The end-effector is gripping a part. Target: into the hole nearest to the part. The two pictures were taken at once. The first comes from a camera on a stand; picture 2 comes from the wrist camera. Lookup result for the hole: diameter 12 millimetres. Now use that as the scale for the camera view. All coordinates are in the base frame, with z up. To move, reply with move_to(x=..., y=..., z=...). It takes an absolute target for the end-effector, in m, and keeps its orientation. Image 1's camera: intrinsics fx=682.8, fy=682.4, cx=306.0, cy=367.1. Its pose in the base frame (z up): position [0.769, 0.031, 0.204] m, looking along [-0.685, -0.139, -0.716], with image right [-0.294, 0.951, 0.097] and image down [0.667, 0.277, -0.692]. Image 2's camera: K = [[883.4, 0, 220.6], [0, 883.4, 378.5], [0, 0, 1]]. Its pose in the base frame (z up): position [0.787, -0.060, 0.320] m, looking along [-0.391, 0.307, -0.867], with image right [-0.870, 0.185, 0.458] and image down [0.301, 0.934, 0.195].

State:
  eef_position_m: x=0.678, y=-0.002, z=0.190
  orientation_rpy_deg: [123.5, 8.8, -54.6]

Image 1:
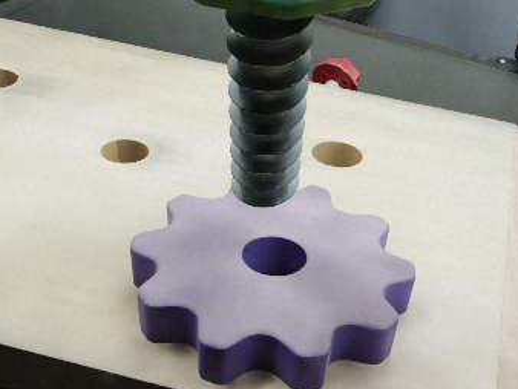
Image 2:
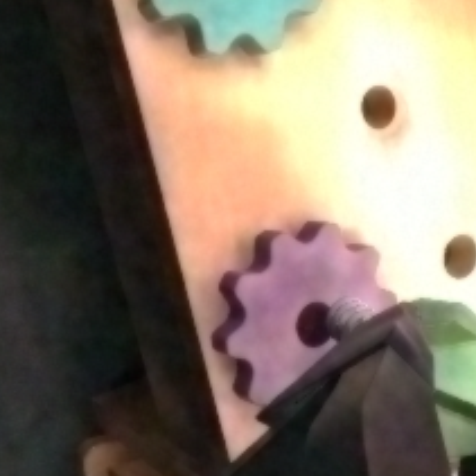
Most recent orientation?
[123.5, 8.8, -54.6]
